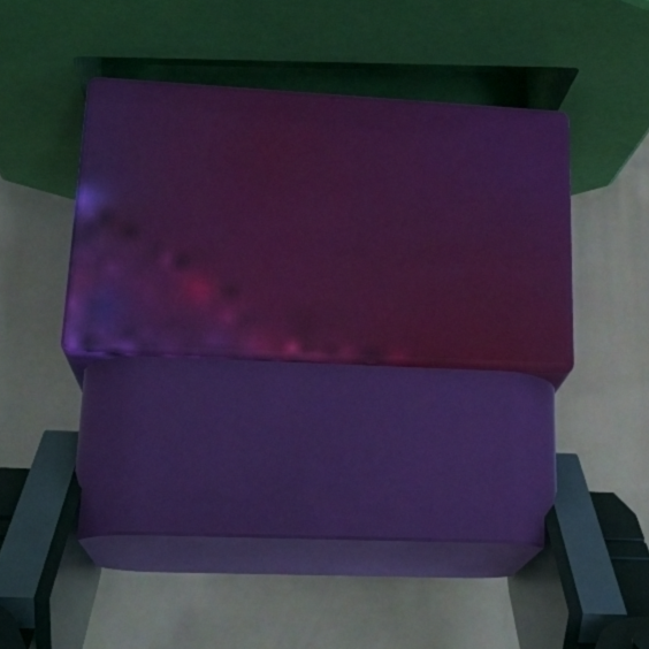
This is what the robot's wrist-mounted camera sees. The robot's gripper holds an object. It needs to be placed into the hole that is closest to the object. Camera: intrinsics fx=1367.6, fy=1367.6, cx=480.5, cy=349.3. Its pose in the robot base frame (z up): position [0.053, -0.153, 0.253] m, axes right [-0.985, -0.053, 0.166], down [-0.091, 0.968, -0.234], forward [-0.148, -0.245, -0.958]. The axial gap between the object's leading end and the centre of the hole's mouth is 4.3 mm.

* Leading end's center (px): [329, 144]
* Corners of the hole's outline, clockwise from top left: [71, 56], [580, 67], [530, 162], [101, 157]
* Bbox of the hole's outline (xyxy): [71, 56, 580, 162]
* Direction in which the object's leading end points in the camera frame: [0.00, -0.95, 0.31]
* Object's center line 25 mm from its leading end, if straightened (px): [334, 317]
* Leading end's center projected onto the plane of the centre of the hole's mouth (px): [328, 116]
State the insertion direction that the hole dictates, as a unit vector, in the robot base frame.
[0.10, -0.99, 0.00]
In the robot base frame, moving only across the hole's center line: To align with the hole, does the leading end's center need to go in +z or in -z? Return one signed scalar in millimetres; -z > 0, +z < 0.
0
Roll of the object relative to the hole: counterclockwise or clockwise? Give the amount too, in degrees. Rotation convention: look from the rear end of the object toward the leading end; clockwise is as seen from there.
0.6 degrees counterclockwise
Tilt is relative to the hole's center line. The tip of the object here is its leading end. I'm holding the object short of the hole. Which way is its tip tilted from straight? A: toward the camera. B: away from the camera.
B
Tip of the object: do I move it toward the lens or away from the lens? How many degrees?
Toward the lens, 4.5°
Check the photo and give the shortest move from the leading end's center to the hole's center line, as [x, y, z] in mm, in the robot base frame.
[0.2, 0.0, 0.3]
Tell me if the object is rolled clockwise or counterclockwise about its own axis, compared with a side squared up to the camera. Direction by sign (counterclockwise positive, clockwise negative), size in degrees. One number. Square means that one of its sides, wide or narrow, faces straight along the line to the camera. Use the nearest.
-1.6
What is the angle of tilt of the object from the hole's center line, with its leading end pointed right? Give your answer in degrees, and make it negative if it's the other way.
3.1
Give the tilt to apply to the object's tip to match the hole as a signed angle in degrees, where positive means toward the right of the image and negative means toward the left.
-3.1°
